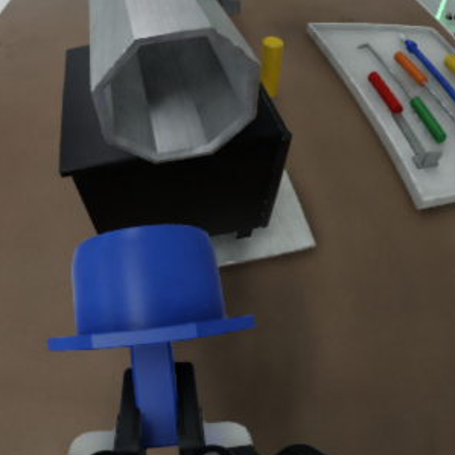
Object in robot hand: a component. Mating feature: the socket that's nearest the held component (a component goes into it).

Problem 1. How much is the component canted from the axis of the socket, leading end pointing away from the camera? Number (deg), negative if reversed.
-14.4
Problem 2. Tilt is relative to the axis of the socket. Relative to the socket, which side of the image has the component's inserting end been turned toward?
Right
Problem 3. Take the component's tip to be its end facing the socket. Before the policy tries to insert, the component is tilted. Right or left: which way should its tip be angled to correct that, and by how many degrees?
Left, 1.7 degrees
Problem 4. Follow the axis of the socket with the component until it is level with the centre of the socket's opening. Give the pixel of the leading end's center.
(131, 164)
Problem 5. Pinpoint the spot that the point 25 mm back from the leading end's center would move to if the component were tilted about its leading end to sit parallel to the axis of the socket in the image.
(150, 315)
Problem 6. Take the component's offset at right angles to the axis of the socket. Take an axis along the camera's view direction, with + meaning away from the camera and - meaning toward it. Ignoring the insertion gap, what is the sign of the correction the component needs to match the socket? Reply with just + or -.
-
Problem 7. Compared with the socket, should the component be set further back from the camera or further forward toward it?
Further forward
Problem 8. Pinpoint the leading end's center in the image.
(141, 245)
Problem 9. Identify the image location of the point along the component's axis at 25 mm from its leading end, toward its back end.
(150, 318)
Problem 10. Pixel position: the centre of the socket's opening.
(180, 104)
